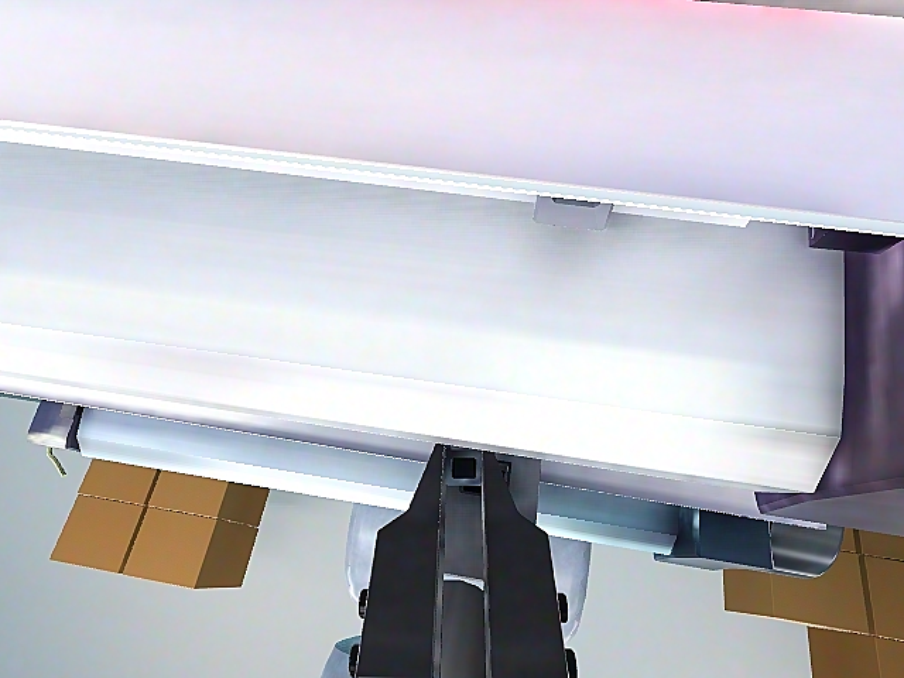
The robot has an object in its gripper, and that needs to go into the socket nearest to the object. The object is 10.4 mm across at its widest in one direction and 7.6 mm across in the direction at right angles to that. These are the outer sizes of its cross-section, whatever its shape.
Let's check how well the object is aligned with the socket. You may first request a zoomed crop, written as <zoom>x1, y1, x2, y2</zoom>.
<zoom>380, 380, 560, 560</zoom>
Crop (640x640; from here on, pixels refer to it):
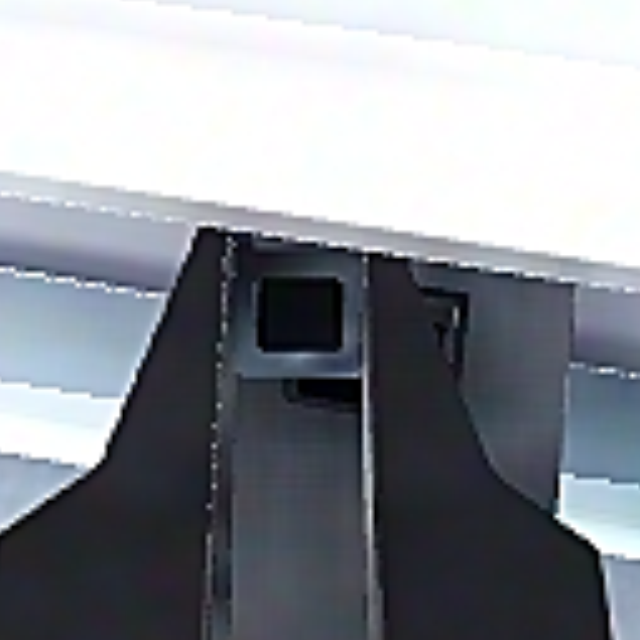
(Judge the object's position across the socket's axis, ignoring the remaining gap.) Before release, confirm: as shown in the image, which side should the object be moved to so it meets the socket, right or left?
Right
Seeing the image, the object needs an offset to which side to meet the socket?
The right
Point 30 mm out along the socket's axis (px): (396, 272)
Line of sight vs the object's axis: 28 degrees
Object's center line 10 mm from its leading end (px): (299, 267)
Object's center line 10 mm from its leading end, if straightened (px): (301, 309)
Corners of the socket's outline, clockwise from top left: (310, 276), (458, 300), (444, 419), (292, 394)
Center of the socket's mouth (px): (376, 347)
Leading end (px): (300, 333)
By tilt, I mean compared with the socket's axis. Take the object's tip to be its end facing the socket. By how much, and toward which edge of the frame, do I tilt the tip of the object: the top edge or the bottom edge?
18° toward the top edge
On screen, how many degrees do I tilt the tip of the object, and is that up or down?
18°, up
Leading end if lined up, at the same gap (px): (382, 323)
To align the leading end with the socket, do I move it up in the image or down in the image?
Up
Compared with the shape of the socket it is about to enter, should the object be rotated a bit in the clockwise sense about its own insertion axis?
Yes
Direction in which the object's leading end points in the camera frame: [0.03, 0.68, 0.74]
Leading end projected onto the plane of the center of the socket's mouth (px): (299, 357)
